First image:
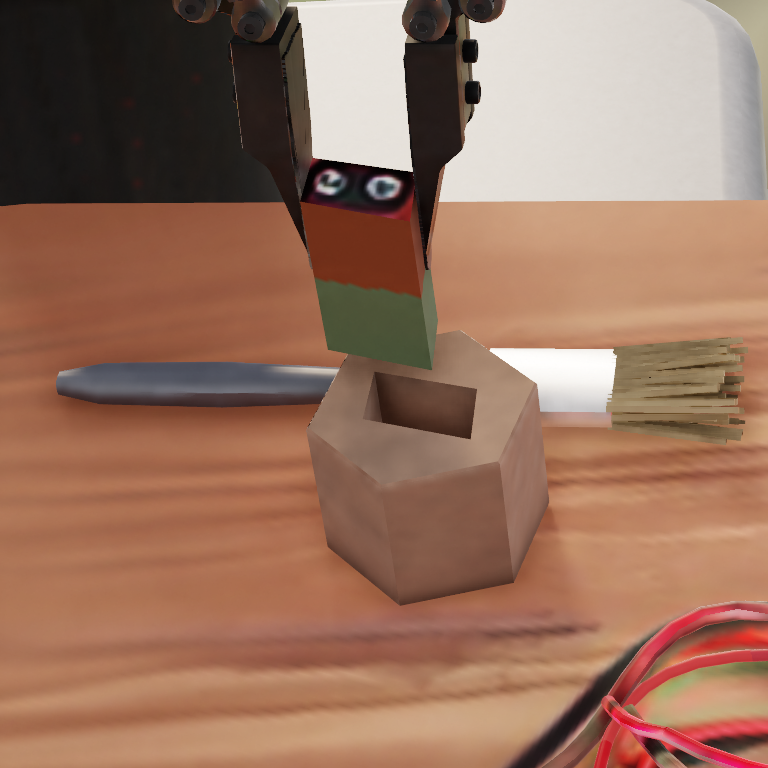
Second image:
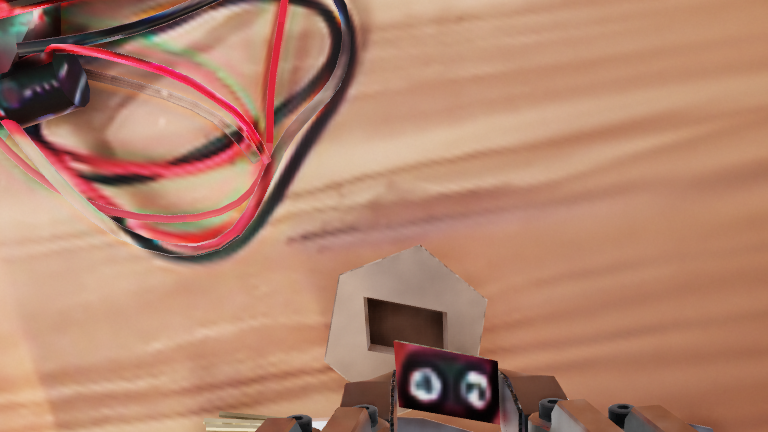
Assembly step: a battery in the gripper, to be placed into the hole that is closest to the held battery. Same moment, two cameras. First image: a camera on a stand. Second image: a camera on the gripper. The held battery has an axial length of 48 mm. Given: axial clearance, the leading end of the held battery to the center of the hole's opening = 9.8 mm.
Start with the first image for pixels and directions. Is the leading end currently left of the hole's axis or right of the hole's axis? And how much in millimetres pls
6 mm left
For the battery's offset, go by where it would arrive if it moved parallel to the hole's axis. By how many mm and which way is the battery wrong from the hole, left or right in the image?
6 mm left
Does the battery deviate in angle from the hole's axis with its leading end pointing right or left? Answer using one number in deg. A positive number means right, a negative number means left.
0
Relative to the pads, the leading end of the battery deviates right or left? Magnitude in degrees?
0°
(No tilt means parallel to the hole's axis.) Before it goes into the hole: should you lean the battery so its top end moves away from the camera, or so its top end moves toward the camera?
away
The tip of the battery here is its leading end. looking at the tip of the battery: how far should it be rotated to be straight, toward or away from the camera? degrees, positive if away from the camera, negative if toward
-4°
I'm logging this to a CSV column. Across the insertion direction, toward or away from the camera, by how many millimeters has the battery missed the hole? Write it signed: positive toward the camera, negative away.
-15
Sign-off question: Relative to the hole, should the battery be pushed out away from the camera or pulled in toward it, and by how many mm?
In toward the camera, 15 mm
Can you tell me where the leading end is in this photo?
(384, 336)
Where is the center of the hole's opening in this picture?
(421, 404)
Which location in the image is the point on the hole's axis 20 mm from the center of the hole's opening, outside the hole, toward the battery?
(412, 341)
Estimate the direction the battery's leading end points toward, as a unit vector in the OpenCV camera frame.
[0.12, 0.69, 0.72]
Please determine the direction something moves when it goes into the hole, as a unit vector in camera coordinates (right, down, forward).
[0.11, 0.73, 0.67]
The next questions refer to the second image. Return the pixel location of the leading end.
(439, 374)
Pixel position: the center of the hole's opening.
(405, 330)
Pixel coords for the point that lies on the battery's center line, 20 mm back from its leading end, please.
(442, 377)
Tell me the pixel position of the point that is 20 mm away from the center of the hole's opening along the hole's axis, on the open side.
(406, 334)
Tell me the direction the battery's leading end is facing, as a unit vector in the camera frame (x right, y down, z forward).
[0.03, 0.14, 0.99]
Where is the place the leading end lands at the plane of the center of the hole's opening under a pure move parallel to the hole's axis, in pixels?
(438, 370)
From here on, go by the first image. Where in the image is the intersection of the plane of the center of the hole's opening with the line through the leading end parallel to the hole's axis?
(389, 366)
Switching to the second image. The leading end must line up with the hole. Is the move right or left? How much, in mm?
10 mm left
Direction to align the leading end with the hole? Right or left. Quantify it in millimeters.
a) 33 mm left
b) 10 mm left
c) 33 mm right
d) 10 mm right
b
